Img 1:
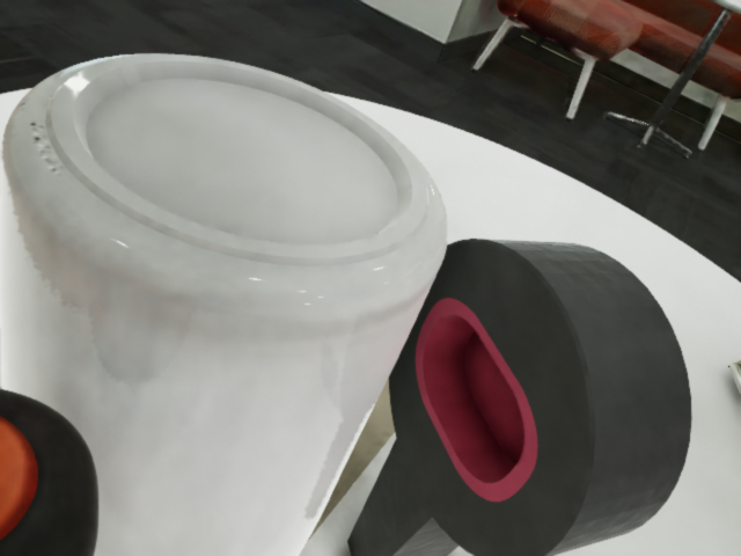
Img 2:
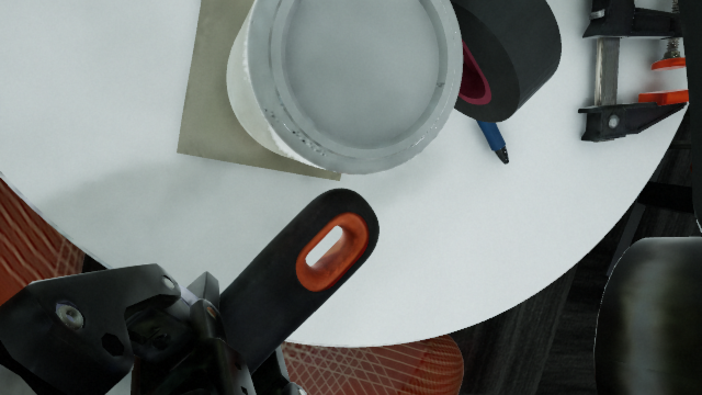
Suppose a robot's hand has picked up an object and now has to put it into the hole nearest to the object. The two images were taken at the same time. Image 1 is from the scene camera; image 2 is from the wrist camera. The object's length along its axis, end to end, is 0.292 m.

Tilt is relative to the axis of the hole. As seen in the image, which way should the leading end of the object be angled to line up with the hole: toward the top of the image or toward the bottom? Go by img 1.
top
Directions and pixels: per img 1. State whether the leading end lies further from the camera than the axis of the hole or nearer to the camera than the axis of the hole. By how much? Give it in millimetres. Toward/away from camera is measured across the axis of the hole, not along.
Nearer, 15.2 mm
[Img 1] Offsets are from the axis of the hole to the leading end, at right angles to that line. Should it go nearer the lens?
No
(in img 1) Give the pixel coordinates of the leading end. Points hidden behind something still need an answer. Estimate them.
(97, 510)
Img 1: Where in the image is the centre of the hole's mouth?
(466, 395)
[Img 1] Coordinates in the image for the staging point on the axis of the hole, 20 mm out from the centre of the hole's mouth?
(392, 404)
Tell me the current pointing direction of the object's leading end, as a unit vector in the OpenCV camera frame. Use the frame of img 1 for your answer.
[0.87, 0.06, 0.48]
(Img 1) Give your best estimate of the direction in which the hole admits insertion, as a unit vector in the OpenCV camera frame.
[0.88, 0.00, 0.48]
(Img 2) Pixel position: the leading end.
(366, 203)
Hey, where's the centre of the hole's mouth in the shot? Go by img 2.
(456, 66)
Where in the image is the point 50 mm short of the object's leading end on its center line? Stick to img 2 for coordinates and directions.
(285, 277)
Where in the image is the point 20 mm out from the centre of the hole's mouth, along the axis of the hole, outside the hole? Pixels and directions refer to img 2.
(427, 92)
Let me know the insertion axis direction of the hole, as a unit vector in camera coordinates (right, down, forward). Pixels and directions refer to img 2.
[0.72, -0.68, 0.12]
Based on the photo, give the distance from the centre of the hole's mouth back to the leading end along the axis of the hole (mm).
78.9 mm
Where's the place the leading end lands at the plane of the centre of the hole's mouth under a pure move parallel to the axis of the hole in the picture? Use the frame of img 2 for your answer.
(482, 93)
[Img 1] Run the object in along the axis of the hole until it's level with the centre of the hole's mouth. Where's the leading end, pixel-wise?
(519, 440)
